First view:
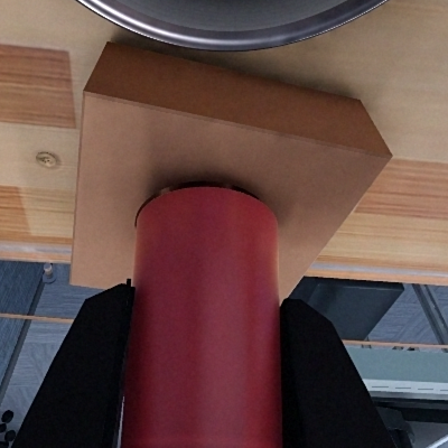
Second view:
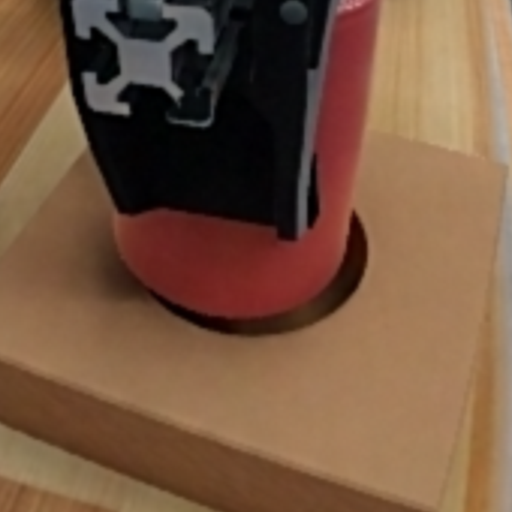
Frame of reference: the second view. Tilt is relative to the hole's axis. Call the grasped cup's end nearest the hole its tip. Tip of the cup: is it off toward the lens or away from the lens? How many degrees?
Away from the lens, 2°

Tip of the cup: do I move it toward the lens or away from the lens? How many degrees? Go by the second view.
Toward the lens, 2°

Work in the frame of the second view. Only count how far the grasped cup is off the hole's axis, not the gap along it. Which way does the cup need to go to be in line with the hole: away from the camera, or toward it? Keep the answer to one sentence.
It needs to go toward the camera.

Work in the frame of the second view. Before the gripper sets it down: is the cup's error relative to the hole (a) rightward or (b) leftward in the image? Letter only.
b

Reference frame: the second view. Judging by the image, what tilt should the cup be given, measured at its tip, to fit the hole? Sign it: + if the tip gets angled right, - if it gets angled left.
6°

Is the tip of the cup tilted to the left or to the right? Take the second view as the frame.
The tip is tilted to the left.

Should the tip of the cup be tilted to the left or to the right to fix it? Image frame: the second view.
The tip should be tilted to the right.
